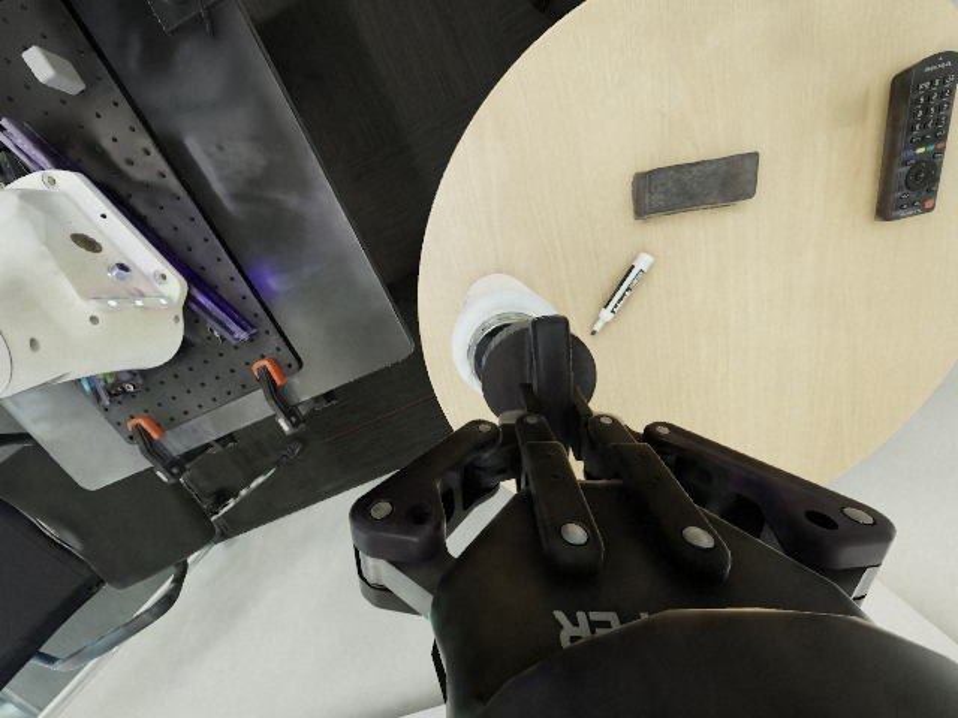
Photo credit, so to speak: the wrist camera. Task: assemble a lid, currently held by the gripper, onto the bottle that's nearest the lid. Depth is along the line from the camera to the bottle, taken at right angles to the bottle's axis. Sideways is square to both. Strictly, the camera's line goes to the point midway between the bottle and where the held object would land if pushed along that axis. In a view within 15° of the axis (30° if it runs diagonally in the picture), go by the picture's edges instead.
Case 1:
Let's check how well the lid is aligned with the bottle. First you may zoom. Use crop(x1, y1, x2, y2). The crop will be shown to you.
crop(450, 190, 660, 400)
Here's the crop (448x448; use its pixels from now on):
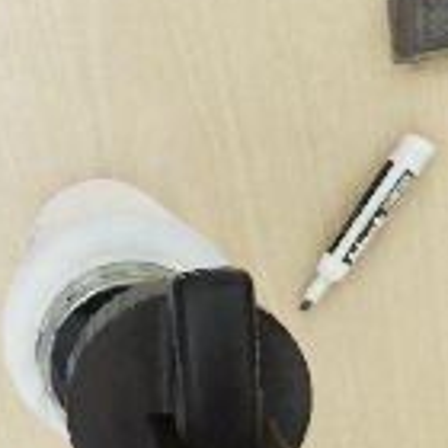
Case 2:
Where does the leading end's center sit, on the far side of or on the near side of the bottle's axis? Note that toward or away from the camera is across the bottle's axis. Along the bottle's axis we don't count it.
far side
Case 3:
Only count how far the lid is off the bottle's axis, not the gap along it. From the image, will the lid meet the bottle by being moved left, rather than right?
Yes
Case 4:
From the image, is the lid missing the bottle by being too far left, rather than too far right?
No
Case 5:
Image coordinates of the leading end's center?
(177, 383)
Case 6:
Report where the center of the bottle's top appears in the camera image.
(133, 368)
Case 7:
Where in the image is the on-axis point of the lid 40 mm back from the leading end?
(201, 440)
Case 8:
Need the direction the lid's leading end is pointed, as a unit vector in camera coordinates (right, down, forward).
[0.01, -0.32, 0.95]
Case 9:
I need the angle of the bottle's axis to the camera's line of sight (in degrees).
20°
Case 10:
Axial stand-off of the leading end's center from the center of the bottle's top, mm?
Hard to tell from this far: probably 0 to 19 mm. A closer look would help.
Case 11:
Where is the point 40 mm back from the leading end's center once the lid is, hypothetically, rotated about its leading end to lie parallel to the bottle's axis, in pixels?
(202, 439)
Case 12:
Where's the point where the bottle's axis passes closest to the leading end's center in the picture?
(137, 381)
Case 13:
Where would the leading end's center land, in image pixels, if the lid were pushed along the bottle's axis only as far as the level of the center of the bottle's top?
(171, 370)
